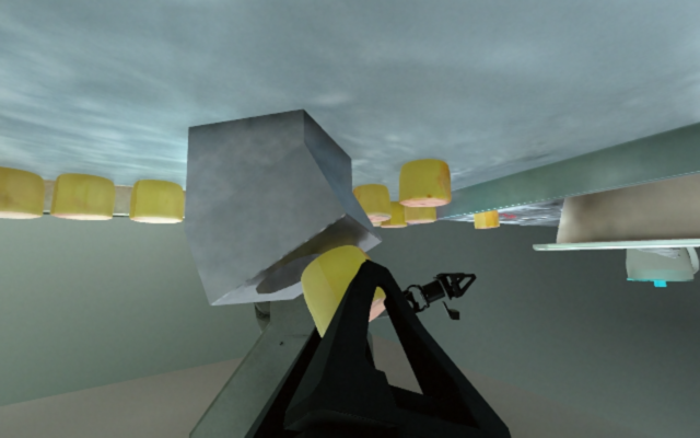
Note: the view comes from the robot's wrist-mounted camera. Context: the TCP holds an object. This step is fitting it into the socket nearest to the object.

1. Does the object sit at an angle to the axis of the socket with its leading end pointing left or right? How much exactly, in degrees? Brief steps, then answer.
Leading end at (330, 262)
10 mm back along its center line: (338, 279)
If it were straight, that would be at (339, 279)
The difference has a component of 0.6 px left
At about 1.98 px/mm, that's 0.6 / 1.98 = 0.3 mm
Its rear end leans asin(0.3 / 10) = 2° that way, so its leading end points right
=> 2° right
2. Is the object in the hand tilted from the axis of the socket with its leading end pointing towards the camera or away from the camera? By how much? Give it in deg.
8° away
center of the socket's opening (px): (292, 274)
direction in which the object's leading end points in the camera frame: [-0.45, -0.76, 0.48]
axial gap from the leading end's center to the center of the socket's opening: 4.2 mm
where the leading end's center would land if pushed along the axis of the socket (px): (326, 256)
